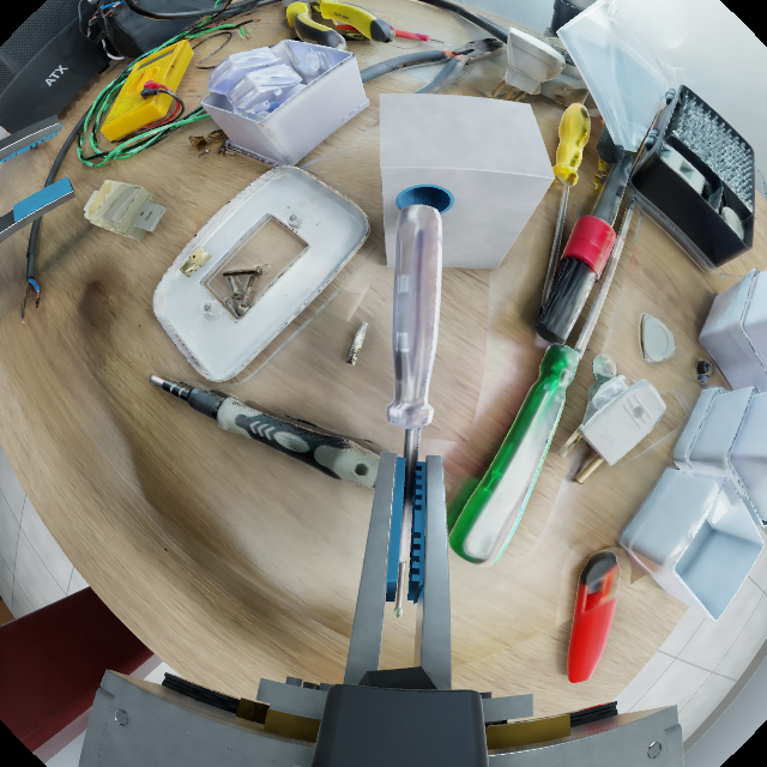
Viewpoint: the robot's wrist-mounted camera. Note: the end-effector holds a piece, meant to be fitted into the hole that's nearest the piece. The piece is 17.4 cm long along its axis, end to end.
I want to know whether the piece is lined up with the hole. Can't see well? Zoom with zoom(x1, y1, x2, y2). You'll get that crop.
zoom(290, 100, 550, 360)
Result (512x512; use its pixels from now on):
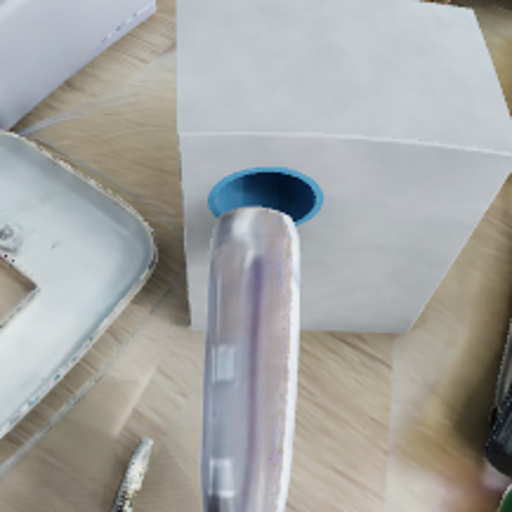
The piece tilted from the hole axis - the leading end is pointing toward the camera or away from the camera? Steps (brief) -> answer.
If it were straight, the piece would be seen about 56° from end-on
It's seen about 67° from end-on
Its rear end leans 67 - 56 = 11° away from the camera, so its leading end points toward the camera
Final answer: Toward
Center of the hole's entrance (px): (265, 201)
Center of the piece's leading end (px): (255, 216)
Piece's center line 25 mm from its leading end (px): (251, 339)
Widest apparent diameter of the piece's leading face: 77 px
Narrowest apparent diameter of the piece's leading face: 29 px
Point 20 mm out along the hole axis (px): (272, 289)
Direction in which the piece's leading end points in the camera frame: [0.05, -0.99, -0.09]
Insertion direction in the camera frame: [-0.01, -0.99, 0.10]
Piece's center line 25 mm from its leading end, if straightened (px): (262, 331)
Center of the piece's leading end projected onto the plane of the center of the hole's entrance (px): (254, 202)
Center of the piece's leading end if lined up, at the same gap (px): (267, 216)
